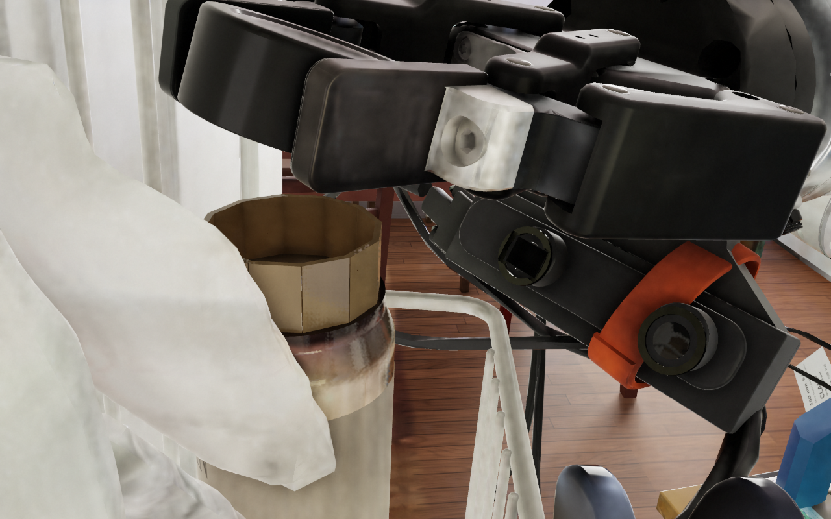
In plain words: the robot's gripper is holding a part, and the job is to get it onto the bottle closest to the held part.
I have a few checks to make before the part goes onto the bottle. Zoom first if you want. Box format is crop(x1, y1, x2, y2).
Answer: crop(90, 0, 480, 390)
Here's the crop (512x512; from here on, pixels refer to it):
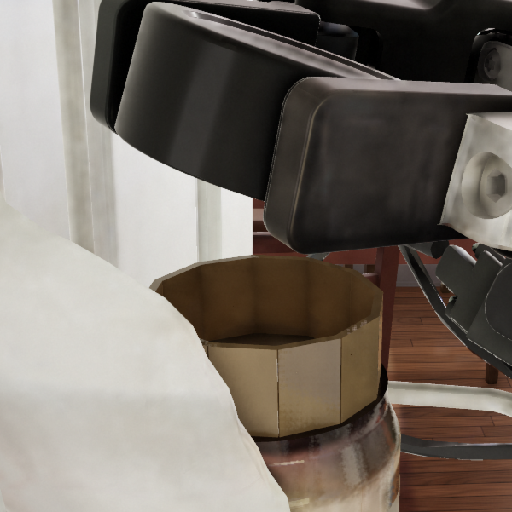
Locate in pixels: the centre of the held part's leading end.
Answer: (261, 170)
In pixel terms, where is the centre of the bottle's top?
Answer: (264, 296)
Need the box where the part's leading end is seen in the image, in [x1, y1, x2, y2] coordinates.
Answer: [114, 120, 397, 223]
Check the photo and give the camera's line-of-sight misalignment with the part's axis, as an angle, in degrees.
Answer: 80°
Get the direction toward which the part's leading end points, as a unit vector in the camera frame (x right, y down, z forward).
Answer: [-0.32, 0.91, 0.28]
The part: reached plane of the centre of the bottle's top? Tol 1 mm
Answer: No
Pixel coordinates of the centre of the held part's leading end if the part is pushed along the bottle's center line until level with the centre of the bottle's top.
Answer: (262, 295)
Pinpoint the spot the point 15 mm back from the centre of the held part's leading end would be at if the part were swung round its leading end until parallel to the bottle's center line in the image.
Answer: (259, 70)
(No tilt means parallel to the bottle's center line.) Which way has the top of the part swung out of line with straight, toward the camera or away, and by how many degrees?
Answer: Away from the camera, 5°
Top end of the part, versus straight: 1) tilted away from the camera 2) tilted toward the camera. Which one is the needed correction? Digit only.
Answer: 2
